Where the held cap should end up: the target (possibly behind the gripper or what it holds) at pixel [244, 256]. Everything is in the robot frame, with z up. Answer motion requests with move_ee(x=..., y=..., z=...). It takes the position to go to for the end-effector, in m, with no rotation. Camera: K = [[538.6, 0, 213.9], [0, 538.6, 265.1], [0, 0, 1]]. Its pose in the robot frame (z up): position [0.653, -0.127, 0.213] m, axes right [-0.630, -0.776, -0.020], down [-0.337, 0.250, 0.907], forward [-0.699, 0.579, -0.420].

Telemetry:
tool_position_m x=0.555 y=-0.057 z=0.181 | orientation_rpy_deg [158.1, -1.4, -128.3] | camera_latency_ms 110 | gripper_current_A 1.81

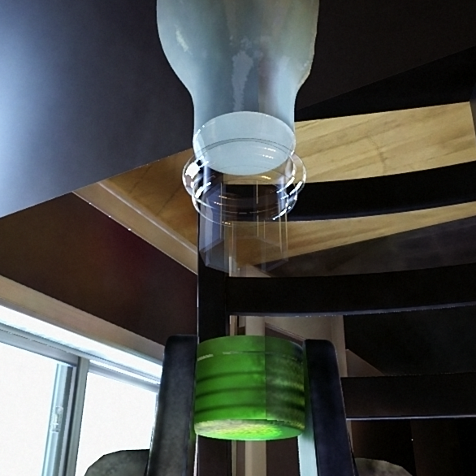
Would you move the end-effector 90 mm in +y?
move_ee(x=0.555, y=0.033, z=0.181)

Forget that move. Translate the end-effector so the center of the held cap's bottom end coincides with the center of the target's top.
move_ee(x=0.564, y=-0.063, z=0.162)
